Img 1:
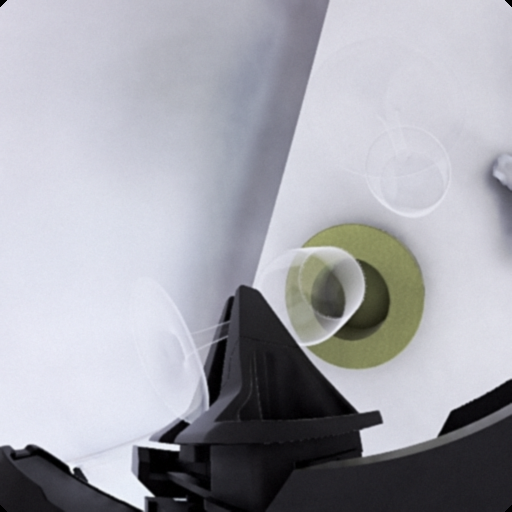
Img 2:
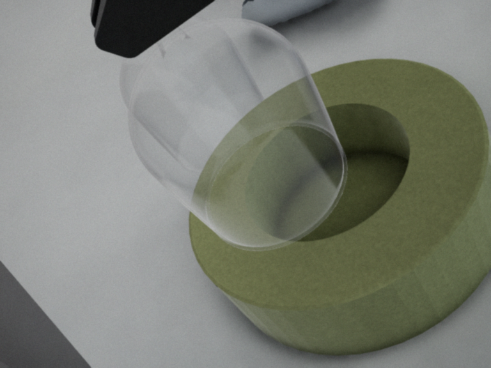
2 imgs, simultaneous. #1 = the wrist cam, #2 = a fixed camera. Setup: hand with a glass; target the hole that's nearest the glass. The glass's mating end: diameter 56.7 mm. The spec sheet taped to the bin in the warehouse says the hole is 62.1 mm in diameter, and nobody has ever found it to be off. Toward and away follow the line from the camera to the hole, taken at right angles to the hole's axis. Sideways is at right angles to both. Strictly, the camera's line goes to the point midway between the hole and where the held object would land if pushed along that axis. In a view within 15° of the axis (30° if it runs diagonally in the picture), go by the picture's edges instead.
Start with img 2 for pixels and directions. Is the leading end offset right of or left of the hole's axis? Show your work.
Leading end at x=274, y=184, hole at x=322, y=167
Gap along the axis ≈ 5.3 mm
Pushed straight in, it lands at x=280, y=193
Its miss has a component of 48.9 px left
Scale that way ≈ 2.81 px/mm
Offset = 48.9 / 2.81 = 17.4 mm
Answer: Left
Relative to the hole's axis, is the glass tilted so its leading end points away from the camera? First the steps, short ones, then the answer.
Leading end at x=274, y=184
50 mm back along its center line: x=207, y=91
If it were straight, that would be at x=202, y=83
The difference has a component of 8.7 px toward the camera
At about 1.77 px/mm, that's 8.7 / 1.77 = 4.9 mm
Its rear end leans asin(4.9 / 50) = 6° that way, so its leading end points away from the camera
Answer: Yes
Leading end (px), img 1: x=331, y=283
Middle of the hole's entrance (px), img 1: x=348, y=300
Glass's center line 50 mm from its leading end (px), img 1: x=292, y=301
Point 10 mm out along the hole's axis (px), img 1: x=343, y=303
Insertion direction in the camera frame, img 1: [0.63, -0.05, 0.77]
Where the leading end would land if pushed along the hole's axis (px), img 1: x=334, y=282
